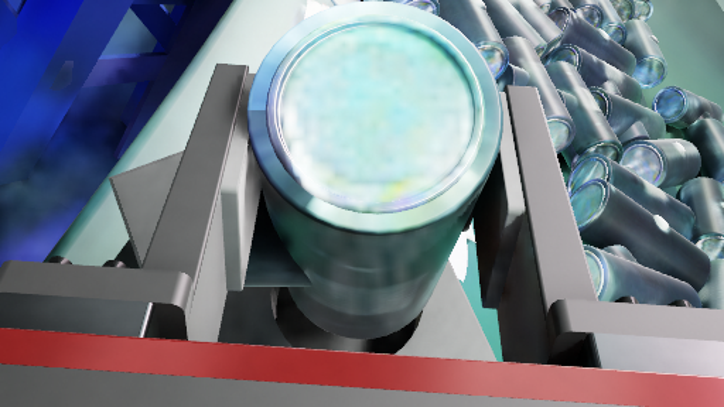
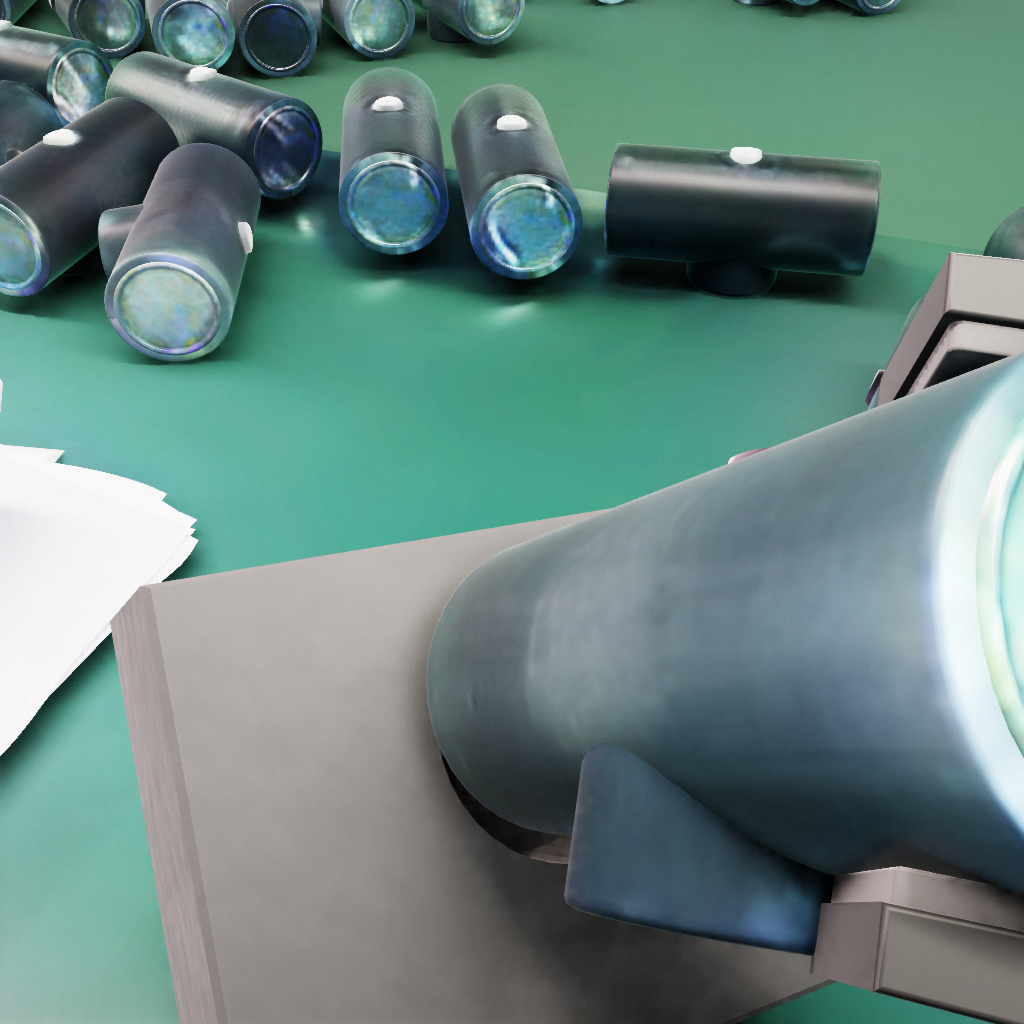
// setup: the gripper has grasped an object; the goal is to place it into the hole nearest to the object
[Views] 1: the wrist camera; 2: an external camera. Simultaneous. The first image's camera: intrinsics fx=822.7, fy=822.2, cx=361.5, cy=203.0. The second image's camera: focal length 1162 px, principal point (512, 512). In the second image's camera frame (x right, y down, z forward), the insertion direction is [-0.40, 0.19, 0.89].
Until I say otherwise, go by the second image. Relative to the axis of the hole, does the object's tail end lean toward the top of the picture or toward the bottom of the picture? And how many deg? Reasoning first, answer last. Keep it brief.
Leading end at (558, 683)
50 mm back along its center line: (735, 663)
If it were straight, that would be at (734, 658)
The difference has a component of 5.3 px toward the bottom of the picture
At about 8.08 px/mm, that's 5.3 / 8.08 = 0.7 mm
Its tail end leans asin(0.7 / 50) = 1° that way, so its leading end points toward the top of the picture
Answer: 1 deg down

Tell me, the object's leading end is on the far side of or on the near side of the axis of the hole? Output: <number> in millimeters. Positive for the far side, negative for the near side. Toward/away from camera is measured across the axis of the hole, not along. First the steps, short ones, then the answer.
The second image: leading end at (558, 683), hole at (569, 716)
The first image: leading end at (361, 263), hole at (348, 292)
Let g be the gap along the axis, d the offset away from the second image's camera, and s the offset downward in the second image
s ≈ -5.6 mm
In the second image it looks -1.3 mm out along the axis: 0.45 g + 0.89 d + 0.03 s = -1.3
In the first image it looks 9.0 mm out along the axis: 0.23 g - 0.91 d - 0.36 s = 9.0
Solving: g = 8.4 mm, d = -5.5 mm
Answer: -5.5
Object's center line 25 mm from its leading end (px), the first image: (363, 240)
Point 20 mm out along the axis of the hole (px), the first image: (349, 276)
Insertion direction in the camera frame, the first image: [-0.04, 0.33, 0.94]
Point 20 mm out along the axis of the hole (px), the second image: (627, 711)
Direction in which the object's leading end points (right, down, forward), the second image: [-0.40, 0.18, 0.90]
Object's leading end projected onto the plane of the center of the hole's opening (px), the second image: (536, 686)
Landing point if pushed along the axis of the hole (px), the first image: (360, 270)
